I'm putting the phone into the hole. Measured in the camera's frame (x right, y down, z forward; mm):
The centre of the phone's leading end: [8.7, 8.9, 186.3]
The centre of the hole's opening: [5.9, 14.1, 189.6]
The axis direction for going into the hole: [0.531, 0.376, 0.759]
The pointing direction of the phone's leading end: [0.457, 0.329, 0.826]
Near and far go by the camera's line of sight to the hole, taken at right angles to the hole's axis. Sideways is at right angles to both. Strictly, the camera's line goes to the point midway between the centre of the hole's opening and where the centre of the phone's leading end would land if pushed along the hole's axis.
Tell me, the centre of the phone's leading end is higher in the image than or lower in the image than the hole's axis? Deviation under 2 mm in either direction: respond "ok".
higher
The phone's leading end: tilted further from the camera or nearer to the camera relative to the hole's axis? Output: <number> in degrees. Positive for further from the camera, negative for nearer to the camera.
6.4
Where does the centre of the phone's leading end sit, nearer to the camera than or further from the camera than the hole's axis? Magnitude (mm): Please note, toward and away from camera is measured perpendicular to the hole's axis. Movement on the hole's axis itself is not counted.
nearer, 2 mm
